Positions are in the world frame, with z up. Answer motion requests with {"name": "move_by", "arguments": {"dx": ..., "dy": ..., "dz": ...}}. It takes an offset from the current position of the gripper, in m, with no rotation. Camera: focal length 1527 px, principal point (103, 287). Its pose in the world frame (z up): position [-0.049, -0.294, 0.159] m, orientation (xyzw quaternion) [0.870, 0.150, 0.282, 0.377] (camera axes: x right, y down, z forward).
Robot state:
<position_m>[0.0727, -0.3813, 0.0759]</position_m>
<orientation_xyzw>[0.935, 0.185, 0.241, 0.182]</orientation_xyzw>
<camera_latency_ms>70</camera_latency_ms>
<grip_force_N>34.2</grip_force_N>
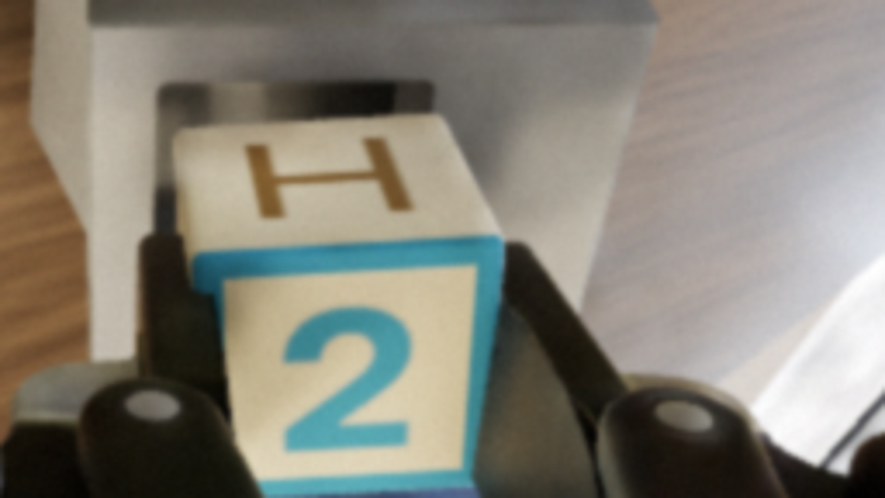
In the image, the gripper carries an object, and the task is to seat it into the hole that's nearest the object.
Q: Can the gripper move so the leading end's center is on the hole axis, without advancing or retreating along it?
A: {"name": "move_by", "arguments": {"dx": -0.0008, "dy": -0.0013, "dz": -0.0004}}
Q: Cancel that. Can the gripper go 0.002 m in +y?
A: {"name": "move_by", "arguments": {"dx": 0.0000, "dy": 0.0020, "dz": 0.0000}}
